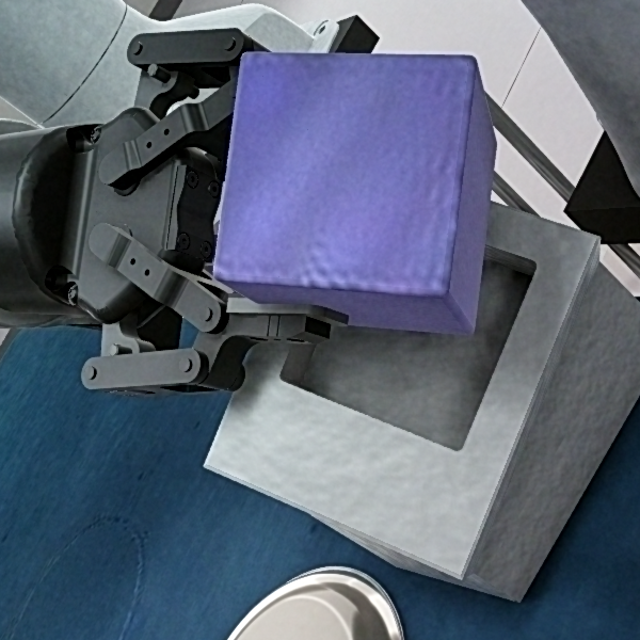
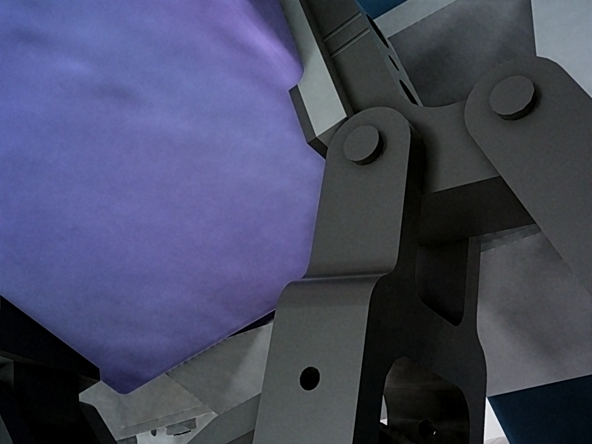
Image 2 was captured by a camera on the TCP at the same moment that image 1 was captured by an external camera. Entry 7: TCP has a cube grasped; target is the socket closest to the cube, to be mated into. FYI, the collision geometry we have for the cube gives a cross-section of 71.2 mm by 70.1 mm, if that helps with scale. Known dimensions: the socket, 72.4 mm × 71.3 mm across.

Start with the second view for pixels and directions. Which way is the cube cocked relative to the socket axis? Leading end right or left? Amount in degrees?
1° left
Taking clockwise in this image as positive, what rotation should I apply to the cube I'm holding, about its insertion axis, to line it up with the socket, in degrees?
+15°
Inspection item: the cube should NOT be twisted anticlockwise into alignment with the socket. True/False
True
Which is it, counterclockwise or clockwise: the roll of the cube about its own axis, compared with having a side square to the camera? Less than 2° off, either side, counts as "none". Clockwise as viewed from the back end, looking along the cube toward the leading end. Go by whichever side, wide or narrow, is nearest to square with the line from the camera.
clockwise
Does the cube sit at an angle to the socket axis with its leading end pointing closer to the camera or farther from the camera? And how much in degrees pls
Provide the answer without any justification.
0°
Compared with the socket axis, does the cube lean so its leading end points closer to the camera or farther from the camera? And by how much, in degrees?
0°
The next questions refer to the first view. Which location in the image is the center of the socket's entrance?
[404, 322]
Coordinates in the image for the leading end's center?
[388, 232]
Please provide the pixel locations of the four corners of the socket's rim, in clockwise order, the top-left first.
[350, 197], [538, 262], [461, 453], [277, 379]
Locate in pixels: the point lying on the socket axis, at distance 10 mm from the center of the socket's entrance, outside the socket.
[399, 317]
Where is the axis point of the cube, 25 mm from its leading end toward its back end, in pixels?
[374, 213]
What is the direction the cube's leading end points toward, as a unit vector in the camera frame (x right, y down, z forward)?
[0.23, 0.08, 0.97]
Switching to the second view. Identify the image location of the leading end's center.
[262, 212]
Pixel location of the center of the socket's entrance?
[379, 117]
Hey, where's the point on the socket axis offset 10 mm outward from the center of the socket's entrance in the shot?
[354, 84]
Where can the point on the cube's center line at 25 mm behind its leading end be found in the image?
[187, 133]
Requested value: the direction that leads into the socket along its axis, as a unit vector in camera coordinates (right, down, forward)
[0.60, 0.64, 0.48]
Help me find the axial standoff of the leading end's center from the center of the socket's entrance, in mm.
1
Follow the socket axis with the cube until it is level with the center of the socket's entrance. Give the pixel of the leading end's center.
[266, 216]
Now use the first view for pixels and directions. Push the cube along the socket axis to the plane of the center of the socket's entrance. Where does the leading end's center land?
[388, 232]
